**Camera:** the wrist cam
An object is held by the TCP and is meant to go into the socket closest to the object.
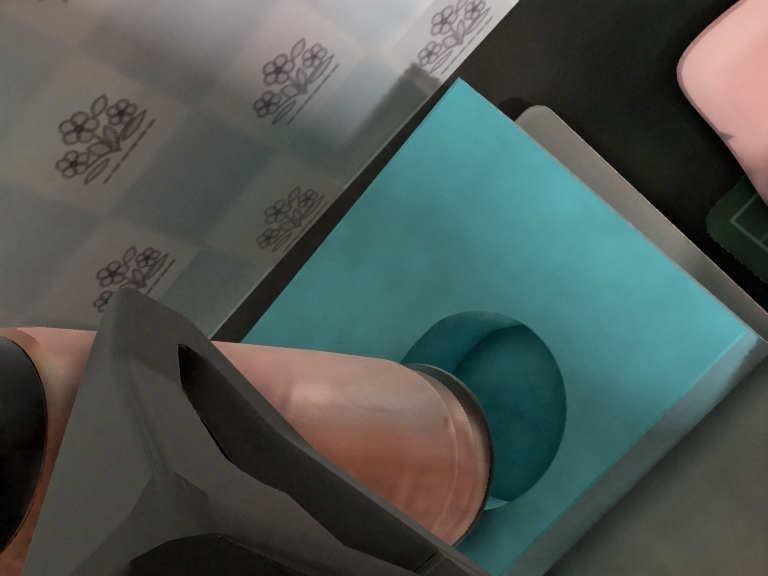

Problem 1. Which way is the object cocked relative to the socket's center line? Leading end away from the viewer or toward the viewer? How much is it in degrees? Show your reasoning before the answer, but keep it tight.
If it were straight, the object would be seen about 28° from end-on
It's seen about 31° from end-on
Its tail end leans 31 - 28 = 3° away from the viewer, so its leading end points toward the viewer
Answer: toward, 3 degrees
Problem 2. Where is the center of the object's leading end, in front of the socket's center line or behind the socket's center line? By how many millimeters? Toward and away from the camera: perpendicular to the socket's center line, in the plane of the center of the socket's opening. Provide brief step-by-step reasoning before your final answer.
Leading end at (410, 461), socket at (470, 409)
Gap along the axis ≈ 9.3 mm
Pushed straight in, it lands at (427, 460)
Its miss has a component of 43.6 px away from the viewer
Scale that way ≈ 3.64 px/mm
Offset = 43.6 / 3.64 = 12.0 mm
Answer: behind, 12.0 mm
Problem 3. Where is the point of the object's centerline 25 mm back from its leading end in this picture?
(350, 459)
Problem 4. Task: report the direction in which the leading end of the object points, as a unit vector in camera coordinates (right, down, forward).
[0.54, 0.17, 0.82]
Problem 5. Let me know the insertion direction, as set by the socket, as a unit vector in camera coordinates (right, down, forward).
[0.49, 0.14, 0.86]
